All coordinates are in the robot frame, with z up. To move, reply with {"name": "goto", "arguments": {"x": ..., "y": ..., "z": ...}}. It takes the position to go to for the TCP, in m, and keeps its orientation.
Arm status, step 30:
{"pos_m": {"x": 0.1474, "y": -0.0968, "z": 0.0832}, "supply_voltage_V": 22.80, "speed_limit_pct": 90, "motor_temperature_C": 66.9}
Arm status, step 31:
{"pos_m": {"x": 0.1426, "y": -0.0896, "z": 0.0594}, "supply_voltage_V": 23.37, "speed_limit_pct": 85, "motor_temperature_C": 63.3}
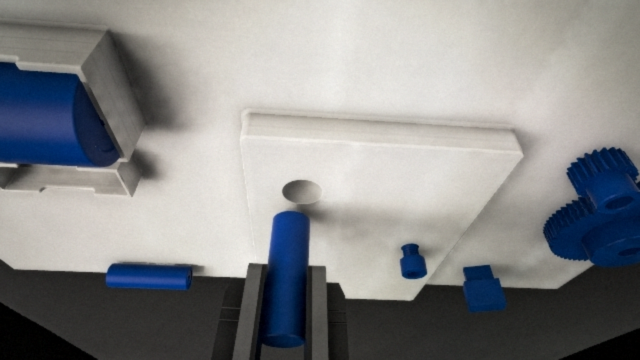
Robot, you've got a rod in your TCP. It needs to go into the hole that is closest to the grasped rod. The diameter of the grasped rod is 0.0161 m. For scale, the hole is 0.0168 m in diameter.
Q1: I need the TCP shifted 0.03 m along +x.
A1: {"name": "goto", "arguments": {"x": 0.1726, "y": -0.0896, "z": 0.0594}}
